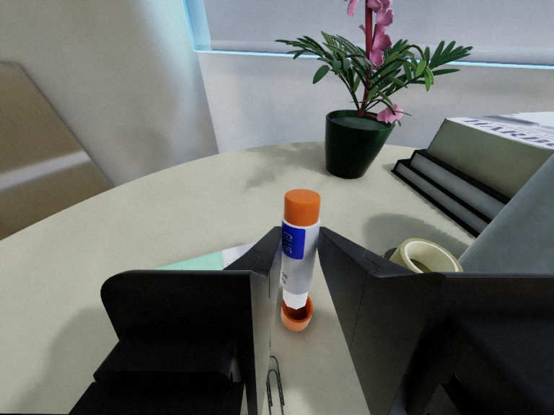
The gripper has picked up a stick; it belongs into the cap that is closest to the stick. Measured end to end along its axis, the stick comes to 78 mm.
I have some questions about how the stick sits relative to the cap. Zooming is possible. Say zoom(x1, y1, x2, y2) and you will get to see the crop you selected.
zoom(240, 220, 360, 340)
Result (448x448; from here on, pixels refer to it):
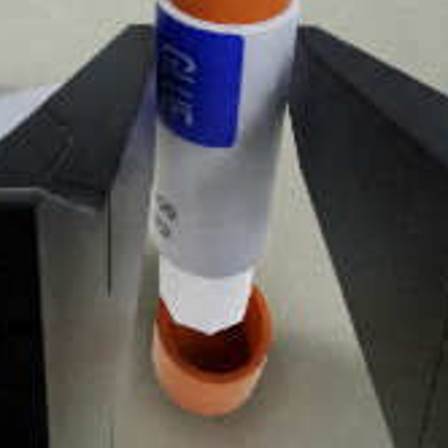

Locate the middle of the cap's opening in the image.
[213, 320]

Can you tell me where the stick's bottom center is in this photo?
[204, 291]

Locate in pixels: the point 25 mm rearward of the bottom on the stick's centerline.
[212, 193]

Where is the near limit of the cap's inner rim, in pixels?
[202, 372]

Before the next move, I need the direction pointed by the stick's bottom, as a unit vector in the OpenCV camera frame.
[0.00, 0.89, 0.46]

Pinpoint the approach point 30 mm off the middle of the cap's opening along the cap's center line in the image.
[231, 244]

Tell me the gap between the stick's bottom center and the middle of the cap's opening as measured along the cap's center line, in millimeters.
3.4

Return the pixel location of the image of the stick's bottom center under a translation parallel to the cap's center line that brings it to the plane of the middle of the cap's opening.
[203, 299]

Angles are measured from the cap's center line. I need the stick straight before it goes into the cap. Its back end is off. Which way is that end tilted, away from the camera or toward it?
Away from the camera.

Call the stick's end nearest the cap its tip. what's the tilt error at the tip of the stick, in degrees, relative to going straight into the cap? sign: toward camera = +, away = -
+14°

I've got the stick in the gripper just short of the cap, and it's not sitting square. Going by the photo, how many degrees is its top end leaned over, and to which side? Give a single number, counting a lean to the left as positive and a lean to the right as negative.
5°

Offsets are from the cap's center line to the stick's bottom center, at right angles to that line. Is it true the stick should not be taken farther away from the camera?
Yes

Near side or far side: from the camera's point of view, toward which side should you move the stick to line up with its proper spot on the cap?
Near side

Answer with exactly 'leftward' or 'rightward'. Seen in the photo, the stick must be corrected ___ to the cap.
rightward

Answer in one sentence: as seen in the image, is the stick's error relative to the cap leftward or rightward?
Its error is leftward.
